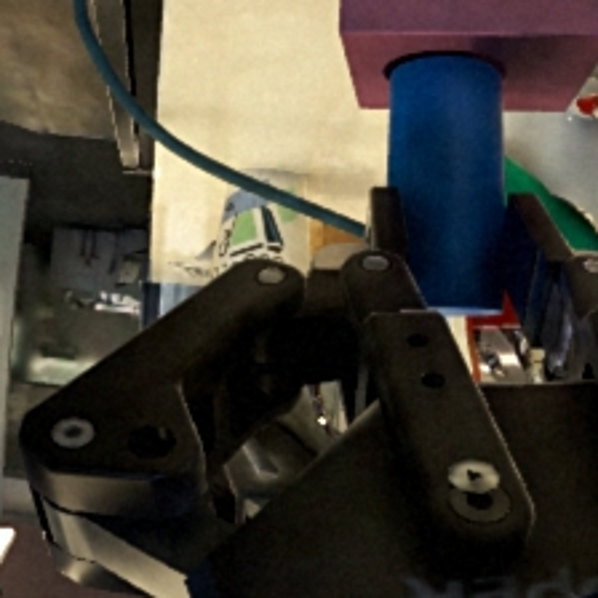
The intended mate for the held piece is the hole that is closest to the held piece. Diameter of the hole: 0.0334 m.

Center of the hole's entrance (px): (445, 73)
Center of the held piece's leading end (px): (445, 78)
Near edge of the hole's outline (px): (444, 49)
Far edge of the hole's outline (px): (445, 93)
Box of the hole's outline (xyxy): [382, 50, 507, 92]
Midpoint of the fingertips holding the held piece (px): (444, 227)
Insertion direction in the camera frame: [0.05, -0.96, 0.26]
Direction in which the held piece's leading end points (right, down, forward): [0.06, -0.94, 0.32]
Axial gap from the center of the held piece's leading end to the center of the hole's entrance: 2 mm
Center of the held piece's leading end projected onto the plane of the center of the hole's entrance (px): (445, 70)
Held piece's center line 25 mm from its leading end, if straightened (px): (445, 171)
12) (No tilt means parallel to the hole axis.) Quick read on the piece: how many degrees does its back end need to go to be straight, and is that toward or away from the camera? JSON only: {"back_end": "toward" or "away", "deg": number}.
{"back_end": "away", "deg": 4}
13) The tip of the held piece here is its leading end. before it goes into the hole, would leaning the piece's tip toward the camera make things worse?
no
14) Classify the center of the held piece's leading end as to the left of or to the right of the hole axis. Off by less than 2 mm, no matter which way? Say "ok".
ok
